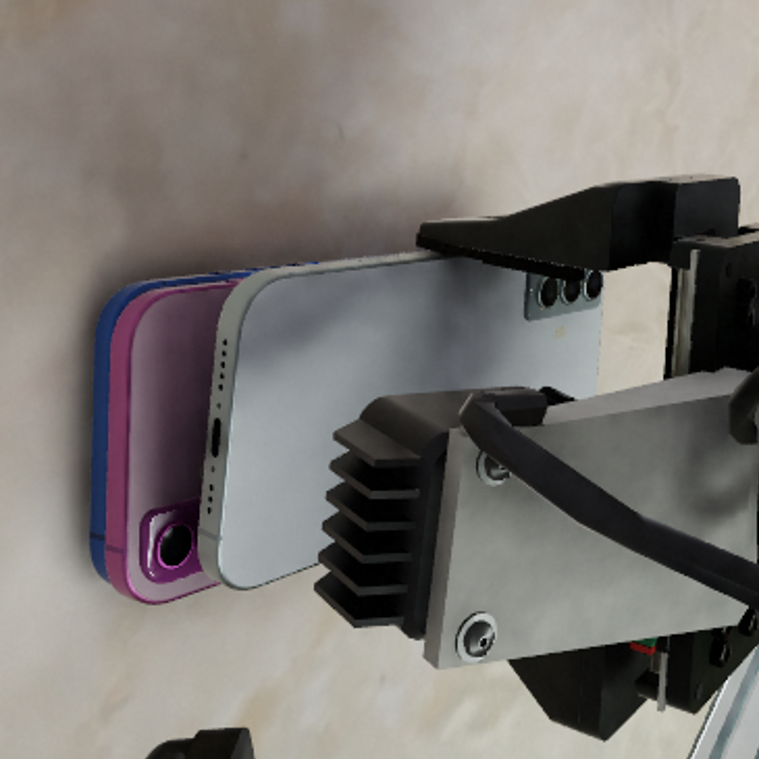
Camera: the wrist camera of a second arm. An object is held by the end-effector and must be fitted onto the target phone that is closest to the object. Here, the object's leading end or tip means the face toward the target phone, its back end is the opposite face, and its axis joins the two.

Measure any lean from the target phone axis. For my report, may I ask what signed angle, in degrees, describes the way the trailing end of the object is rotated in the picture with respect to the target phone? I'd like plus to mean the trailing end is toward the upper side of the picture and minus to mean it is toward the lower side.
-7°

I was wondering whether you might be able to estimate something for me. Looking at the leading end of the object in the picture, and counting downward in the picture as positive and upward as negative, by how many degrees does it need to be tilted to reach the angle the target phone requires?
+7°

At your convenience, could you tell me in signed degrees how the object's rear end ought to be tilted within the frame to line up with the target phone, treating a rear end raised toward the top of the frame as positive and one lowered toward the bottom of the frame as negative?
+7°

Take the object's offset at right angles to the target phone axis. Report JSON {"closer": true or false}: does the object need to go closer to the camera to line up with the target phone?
{"closer": true}

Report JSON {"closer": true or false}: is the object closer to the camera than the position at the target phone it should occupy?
{"closer": false}

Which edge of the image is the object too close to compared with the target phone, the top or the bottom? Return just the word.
top
